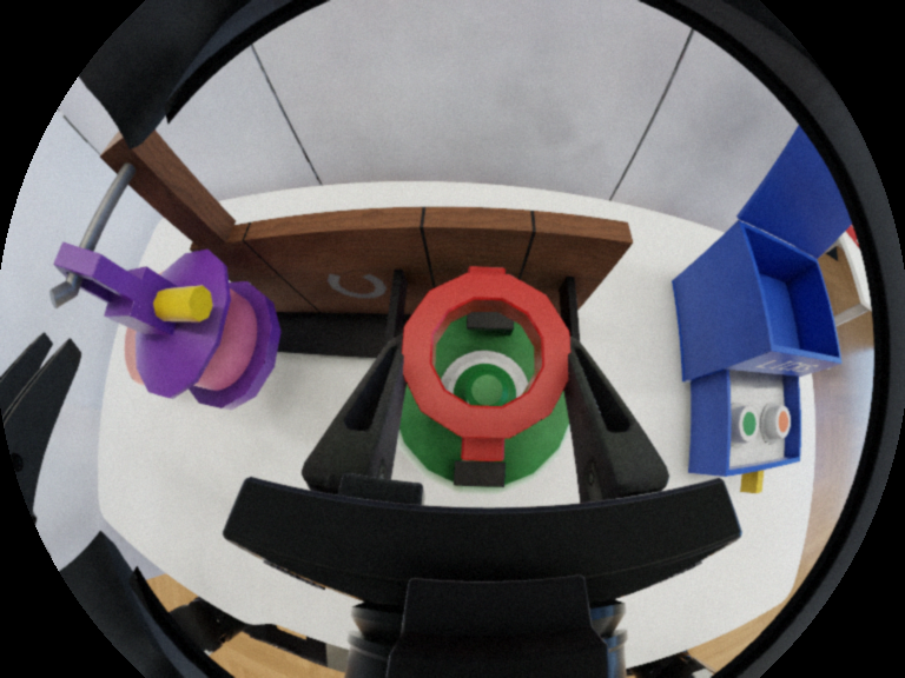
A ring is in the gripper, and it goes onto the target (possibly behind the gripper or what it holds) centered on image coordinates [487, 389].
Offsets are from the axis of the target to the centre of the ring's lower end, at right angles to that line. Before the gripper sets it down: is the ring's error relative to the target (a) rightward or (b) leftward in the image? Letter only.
b
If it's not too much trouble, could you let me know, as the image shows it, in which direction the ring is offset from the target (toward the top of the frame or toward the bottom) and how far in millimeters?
Toward the top of the frame, 10.1 mm
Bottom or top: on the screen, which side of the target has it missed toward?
top
